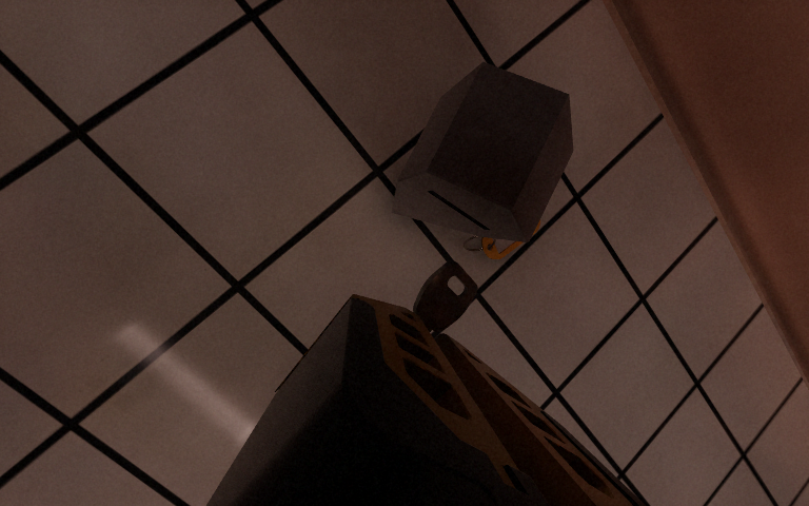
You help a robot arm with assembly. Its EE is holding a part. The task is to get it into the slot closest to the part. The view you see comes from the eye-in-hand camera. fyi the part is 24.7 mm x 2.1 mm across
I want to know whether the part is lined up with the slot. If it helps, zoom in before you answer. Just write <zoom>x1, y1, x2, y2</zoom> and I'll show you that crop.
<zoom>400, 160, 630, 390</zoom>
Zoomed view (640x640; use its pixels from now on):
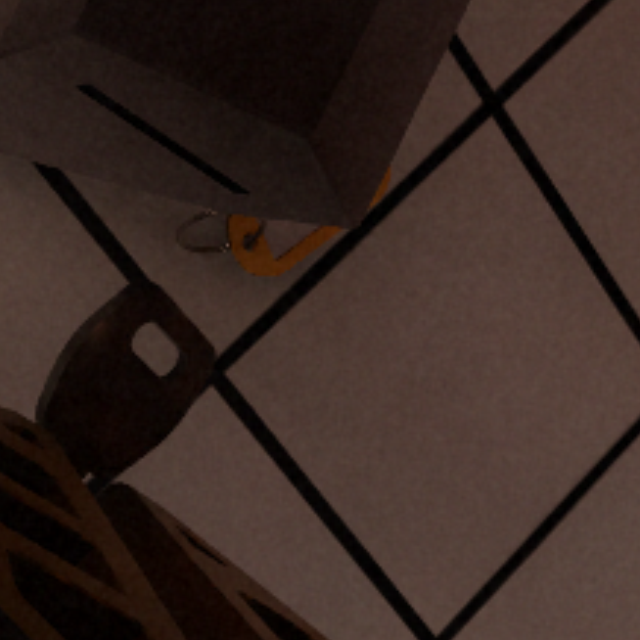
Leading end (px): [184, 315]
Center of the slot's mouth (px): [166, 142]
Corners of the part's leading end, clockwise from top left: [141, 269], [153, 276], [223, 355], [212, 348]
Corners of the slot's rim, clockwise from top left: [73, 86], [89, 83], [253, 194], [233, 192]
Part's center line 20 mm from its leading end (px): [84, 436]
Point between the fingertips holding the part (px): [45, 480]
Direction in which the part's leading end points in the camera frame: [0.64, -0.76, 0.06]
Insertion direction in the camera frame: [0.46, -0.89, 0.05]
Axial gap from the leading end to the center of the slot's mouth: 17 mm
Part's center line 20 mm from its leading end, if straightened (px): [114, 456]
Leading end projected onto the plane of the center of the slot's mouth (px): [245, 194]
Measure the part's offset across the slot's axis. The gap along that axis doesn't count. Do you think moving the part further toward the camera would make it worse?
No
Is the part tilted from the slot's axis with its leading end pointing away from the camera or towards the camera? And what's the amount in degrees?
Away, 3°
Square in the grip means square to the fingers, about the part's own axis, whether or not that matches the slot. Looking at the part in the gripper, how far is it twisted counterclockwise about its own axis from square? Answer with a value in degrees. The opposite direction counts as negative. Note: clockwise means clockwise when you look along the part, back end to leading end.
-25
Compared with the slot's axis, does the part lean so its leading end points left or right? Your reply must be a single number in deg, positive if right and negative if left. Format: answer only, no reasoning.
13
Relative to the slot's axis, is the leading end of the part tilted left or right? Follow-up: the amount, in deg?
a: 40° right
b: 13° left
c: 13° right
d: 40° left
c
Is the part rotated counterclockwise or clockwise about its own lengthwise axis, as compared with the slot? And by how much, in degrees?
Clockwise, 17°
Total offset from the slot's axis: 14 mm
